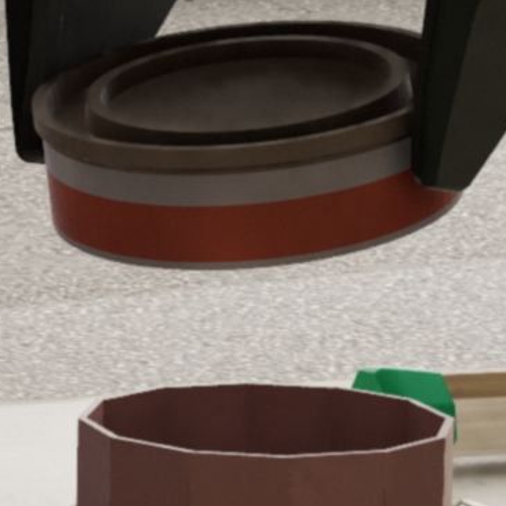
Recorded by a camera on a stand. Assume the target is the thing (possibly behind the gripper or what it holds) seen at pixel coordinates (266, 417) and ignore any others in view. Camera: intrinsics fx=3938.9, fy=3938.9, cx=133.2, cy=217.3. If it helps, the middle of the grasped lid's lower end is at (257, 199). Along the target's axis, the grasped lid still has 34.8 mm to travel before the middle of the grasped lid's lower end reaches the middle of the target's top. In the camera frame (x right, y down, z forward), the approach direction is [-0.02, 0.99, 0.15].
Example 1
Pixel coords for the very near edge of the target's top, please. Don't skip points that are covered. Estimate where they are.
(266, 456)

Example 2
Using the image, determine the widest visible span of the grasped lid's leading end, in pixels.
412

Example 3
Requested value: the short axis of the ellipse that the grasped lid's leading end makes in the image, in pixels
130

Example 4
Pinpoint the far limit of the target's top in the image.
(267, 381)

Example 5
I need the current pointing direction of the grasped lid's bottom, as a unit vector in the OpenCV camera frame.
[0.10, 0.94, 0.31]

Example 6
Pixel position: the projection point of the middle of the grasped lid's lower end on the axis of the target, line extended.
(272, 205)

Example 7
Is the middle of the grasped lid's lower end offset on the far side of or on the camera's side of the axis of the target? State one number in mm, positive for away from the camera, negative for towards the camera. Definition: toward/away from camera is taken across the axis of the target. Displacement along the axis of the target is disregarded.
6.6

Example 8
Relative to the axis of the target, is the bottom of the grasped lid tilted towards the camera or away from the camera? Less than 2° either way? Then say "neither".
away

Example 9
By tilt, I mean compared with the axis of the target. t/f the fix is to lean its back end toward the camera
false

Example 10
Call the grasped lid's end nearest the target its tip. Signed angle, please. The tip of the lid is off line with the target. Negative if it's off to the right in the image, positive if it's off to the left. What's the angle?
-6.6°

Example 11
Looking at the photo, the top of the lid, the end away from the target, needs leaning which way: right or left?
right

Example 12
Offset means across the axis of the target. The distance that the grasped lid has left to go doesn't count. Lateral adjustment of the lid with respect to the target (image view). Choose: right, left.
Right

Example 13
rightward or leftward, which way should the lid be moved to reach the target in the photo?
rightward

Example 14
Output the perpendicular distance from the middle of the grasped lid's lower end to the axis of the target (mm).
7.0
